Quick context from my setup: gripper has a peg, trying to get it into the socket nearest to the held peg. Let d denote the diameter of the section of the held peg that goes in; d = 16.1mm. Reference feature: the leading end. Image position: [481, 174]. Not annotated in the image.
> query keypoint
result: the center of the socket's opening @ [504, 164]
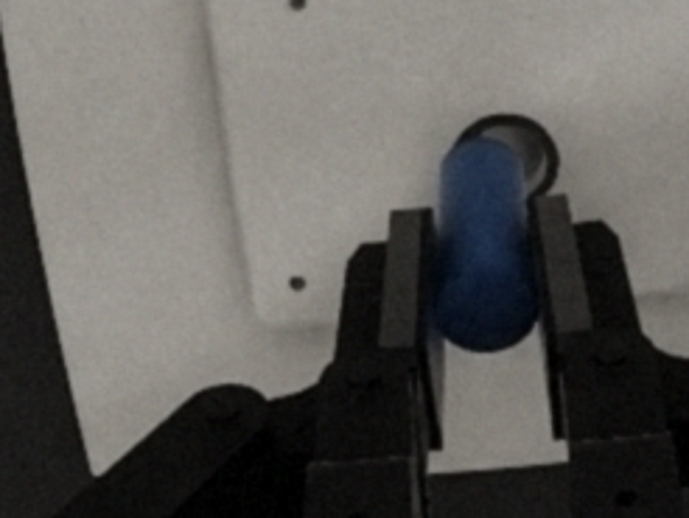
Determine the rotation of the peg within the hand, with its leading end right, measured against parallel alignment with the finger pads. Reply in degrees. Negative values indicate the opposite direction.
0
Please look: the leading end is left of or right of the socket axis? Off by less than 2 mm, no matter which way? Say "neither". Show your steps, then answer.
Leading end at [481, 174], socket at [504, 164]
Gap along the axis ≈ 12.3 mm
Pushed straight in, it lands at [480, 152]
Its miss has a component of 23.6 px left
Scale that way ≈ 5.05 px/mm
Offset = 23.6 / 5.05 = 4.7 mm
Final answer: Left
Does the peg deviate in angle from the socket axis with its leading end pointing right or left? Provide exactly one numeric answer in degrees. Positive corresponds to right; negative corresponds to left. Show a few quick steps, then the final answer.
Leading end at [481, 174]
50 mm back along its center line: [487, 310]
If it were straight, that would be at [483, 292]
The difference has a component of 3.3 px right
At about 6.69 px/mm, that's 3.3 / 6.69 = 0.5 mm
Its rear end leans asin(0.5 / 50) = 1° that way, so its leading end points left
Final answer: -1
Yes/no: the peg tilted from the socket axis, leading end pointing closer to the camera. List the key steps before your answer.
If it were straight, the peg would be seen about 21° from end-on
It's seen about 25° from end-on
Its rear end leans 25 - 21 = 4° farther from the camera, so its leading end points closer to the camera
Final answer: Yes
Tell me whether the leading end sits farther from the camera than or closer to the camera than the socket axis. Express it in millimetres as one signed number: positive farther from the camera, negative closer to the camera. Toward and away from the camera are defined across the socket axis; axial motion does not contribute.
-2.9
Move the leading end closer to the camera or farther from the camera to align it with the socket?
Farther
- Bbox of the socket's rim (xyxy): [462, 125, 547, 202]
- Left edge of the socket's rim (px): [462, 166]
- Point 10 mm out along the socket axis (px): [506, 182]
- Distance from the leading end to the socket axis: 5.5 mm
